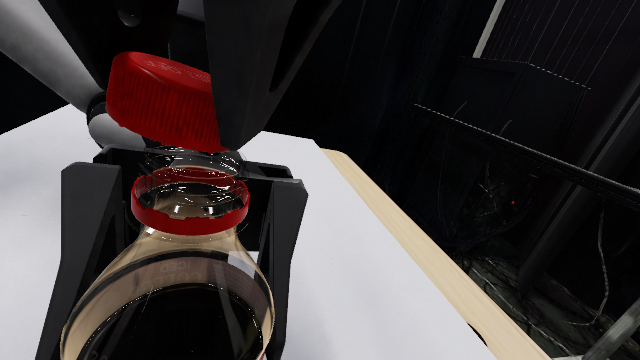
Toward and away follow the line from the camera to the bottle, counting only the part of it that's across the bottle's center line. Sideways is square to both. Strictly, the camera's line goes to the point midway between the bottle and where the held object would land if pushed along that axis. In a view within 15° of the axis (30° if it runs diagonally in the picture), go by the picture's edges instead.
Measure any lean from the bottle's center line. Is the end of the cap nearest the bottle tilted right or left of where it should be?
left

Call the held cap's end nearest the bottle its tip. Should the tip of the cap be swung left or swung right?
It should be swung right.

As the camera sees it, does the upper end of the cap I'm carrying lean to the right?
Yes

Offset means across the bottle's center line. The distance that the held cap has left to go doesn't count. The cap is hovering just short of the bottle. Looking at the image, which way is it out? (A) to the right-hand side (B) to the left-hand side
B
